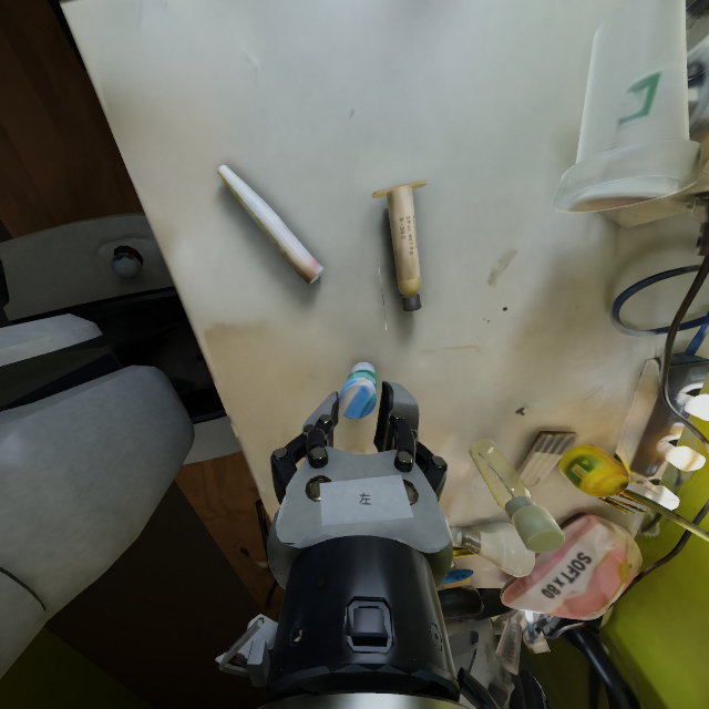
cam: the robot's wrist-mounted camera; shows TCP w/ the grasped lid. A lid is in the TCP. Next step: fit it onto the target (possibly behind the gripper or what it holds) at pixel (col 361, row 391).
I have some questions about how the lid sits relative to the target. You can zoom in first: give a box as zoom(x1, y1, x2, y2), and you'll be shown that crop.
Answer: zoom(320, 310, 440, 430)
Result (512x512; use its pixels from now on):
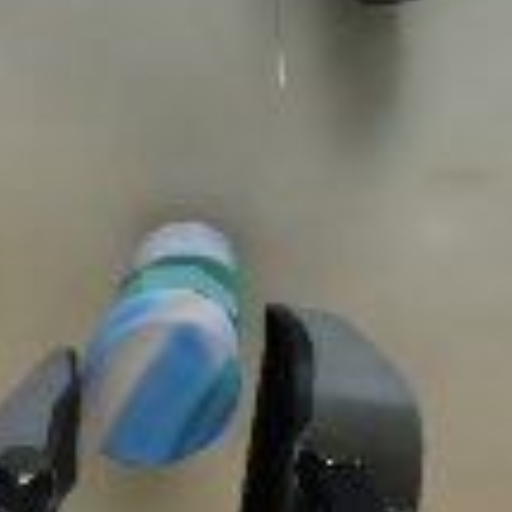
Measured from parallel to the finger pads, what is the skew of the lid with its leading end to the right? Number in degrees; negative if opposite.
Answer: -1
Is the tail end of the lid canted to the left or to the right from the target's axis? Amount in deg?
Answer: right, 1 degree
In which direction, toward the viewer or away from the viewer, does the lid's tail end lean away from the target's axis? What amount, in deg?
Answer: toward, 3 degrees
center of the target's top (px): [175, 347]
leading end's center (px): [160, 359]
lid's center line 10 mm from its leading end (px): [161, 384]
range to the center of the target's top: 22.4 cm
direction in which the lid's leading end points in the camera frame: [-0.01, -0.33, 0.94]
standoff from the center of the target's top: 5 mm
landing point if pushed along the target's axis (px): [159, 345]
